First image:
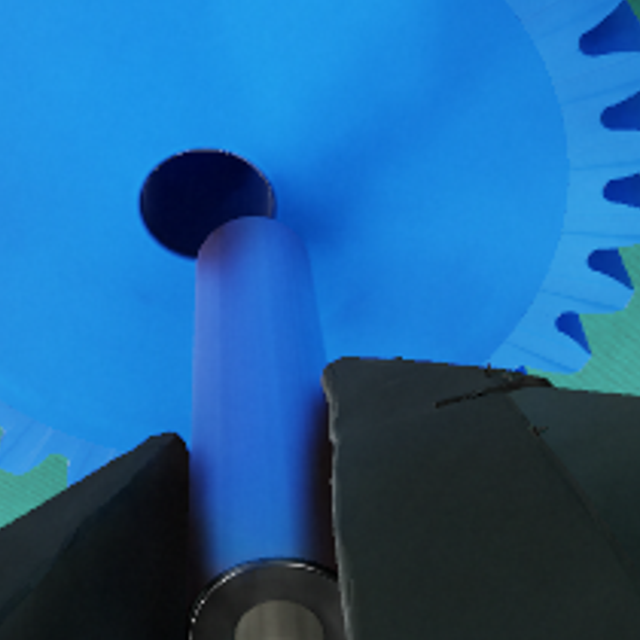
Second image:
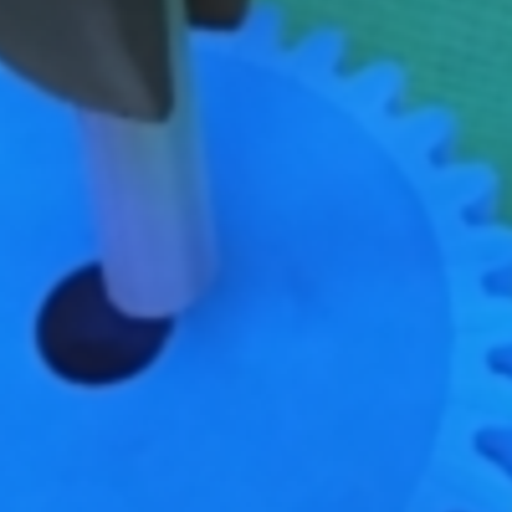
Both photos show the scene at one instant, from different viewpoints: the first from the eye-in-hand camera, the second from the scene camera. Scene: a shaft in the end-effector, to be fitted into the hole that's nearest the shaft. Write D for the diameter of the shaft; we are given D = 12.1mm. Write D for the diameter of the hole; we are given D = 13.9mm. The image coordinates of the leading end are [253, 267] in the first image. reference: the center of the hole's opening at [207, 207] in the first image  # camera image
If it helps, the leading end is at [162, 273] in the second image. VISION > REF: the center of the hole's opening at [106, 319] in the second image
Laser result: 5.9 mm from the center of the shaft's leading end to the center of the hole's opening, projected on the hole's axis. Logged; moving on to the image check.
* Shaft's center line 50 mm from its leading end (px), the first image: [276, 602]
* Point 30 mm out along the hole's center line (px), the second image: [97, 141]
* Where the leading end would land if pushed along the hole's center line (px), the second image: [163, 305]
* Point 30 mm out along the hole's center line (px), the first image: [193, 402]
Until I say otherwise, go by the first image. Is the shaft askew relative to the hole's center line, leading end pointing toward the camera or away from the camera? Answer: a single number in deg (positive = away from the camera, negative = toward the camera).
11
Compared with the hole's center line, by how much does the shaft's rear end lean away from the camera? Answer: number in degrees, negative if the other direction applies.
-11
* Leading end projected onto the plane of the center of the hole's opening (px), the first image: [253, 234]
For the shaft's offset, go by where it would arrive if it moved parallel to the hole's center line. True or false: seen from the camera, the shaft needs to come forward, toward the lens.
True
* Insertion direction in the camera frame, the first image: [0.05, -0.50, 0.87]
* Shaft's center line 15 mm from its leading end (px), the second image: [146, 168]
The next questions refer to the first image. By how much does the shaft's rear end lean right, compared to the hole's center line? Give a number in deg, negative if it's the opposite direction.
2
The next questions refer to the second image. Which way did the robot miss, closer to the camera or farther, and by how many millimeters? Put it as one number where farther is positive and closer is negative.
+0.6 mm
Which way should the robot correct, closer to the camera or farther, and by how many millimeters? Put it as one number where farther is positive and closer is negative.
-0.6 mm
